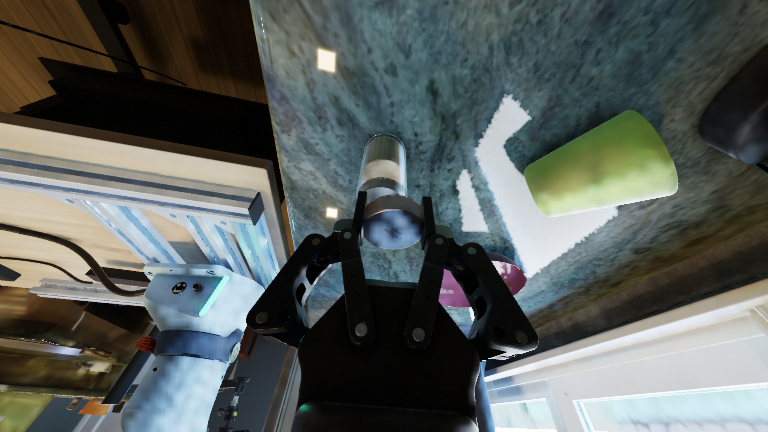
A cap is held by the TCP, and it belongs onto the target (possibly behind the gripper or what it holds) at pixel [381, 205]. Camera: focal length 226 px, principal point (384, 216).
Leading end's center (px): (392, 216)
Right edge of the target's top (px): (405, 206)
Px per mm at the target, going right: 1.2
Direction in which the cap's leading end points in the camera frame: [0.04, -0.72, 0.69]
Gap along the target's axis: 19 mm
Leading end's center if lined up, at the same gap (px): (379, 221)
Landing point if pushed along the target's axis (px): (393, 199)
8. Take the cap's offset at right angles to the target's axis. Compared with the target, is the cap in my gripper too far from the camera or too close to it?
It's too close to the camera.
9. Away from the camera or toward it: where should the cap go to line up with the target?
Away from it
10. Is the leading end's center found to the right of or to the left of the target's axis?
Right
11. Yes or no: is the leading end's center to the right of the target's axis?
Yes
